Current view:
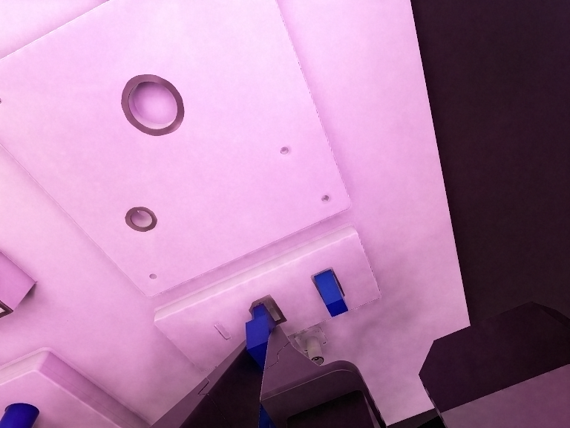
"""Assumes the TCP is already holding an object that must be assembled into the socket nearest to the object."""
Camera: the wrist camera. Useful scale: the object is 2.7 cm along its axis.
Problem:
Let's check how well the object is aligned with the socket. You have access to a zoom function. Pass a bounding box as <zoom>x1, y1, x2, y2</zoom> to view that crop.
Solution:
<zoom>220, 260, 320, 360</zoom>
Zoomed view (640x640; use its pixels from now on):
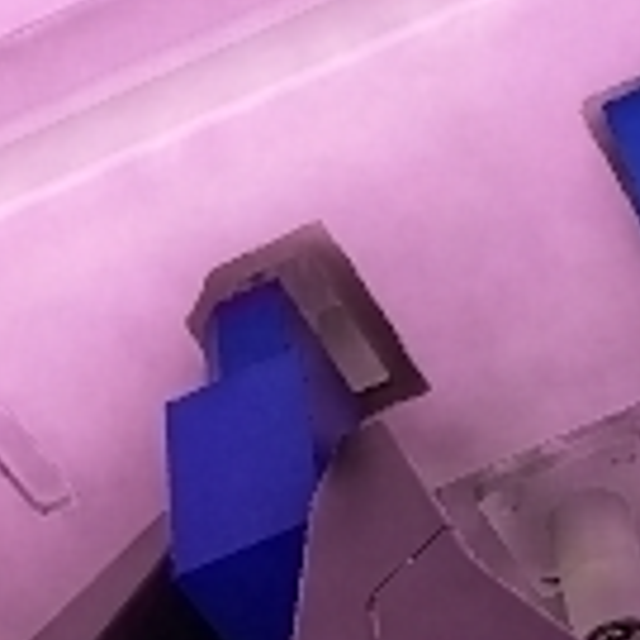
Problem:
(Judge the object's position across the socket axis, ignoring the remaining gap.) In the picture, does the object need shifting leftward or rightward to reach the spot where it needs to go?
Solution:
It needs shifting rightward.
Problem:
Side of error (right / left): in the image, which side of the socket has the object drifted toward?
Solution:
Left
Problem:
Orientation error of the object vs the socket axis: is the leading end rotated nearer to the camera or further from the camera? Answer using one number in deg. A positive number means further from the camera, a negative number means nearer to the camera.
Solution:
0
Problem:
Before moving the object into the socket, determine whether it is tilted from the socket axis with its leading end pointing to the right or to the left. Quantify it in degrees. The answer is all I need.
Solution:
0°
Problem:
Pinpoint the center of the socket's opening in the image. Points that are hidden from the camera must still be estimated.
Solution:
(300, 341)
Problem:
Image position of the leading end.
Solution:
(276, 355)
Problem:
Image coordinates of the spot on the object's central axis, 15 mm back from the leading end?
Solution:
(292, 498)
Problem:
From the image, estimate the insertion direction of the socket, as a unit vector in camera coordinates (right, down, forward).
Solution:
[-0.14, -0.49, 0.86]
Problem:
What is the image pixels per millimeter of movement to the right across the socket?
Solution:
11.6
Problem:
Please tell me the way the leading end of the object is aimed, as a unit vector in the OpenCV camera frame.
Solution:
[-0.14, -0.49, 0.86]
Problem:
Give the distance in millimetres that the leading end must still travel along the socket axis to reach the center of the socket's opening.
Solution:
1 mm
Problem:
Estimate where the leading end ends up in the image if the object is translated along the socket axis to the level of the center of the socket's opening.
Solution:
(275, 349)
